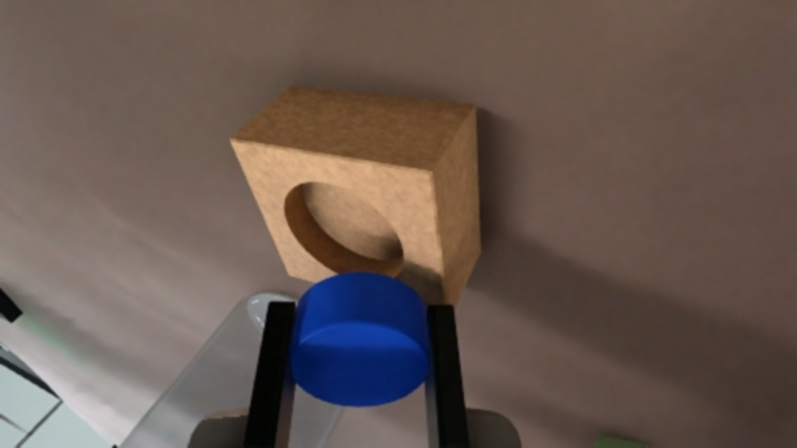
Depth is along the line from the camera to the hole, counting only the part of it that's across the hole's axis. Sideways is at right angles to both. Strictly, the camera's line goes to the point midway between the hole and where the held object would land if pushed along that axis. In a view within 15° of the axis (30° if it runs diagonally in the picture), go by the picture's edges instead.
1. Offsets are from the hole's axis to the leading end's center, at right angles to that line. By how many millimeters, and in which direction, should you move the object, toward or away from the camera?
12.4 mm toward the camera
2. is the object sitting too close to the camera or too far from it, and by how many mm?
too far from the camera, 12.4 mm
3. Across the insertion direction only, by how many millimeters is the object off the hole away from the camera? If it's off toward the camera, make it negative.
+12.4 mm
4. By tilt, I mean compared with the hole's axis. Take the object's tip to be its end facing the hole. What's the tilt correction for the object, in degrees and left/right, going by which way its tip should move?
20.9° right
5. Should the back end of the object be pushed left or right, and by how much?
Left, 20.9°
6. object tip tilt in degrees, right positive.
-20.9
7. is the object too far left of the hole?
no
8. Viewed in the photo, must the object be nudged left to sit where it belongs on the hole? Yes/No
Yes
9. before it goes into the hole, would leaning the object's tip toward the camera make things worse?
no
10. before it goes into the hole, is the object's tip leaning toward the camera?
no
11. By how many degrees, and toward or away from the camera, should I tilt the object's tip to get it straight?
18.7 degrees, toward the camera.
